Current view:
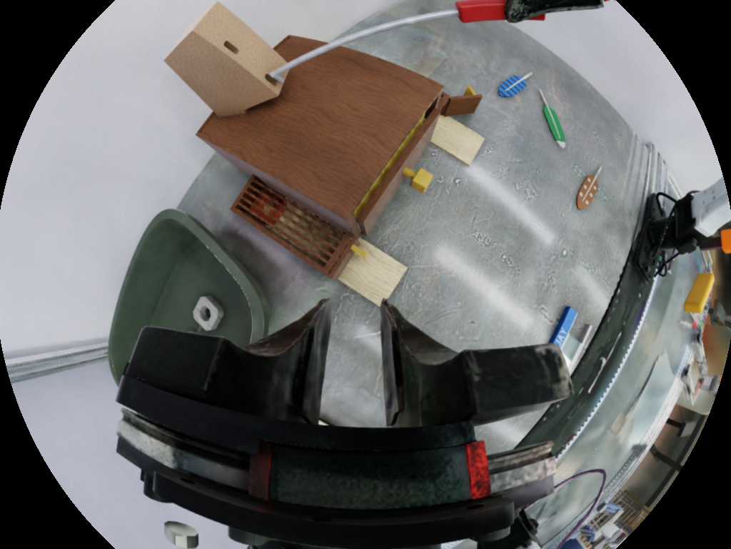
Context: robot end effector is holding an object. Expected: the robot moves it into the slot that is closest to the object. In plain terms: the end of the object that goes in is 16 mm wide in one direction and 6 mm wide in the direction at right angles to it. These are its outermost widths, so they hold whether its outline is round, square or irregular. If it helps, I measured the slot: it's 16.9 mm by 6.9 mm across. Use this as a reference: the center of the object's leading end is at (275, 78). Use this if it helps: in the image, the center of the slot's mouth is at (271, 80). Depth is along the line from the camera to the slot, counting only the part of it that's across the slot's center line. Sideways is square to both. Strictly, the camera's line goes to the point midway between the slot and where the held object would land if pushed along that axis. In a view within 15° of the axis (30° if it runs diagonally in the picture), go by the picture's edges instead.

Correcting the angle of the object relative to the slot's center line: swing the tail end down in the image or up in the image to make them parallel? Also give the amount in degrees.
6° down
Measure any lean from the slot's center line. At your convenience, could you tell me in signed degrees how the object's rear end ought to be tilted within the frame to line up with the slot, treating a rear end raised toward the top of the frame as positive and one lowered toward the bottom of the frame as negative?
-6°
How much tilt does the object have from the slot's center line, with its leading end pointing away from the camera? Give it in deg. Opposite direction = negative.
-12
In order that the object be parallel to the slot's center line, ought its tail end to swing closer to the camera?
yes
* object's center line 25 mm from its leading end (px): (297, 66)
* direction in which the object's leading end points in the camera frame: [-0.93, 0.11, 0.36]
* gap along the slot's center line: 5.4 mm
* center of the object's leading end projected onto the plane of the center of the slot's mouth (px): (271, 80)
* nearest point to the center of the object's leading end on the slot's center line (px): (275, 78)
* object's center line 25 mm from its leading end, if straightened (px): (295, 70)
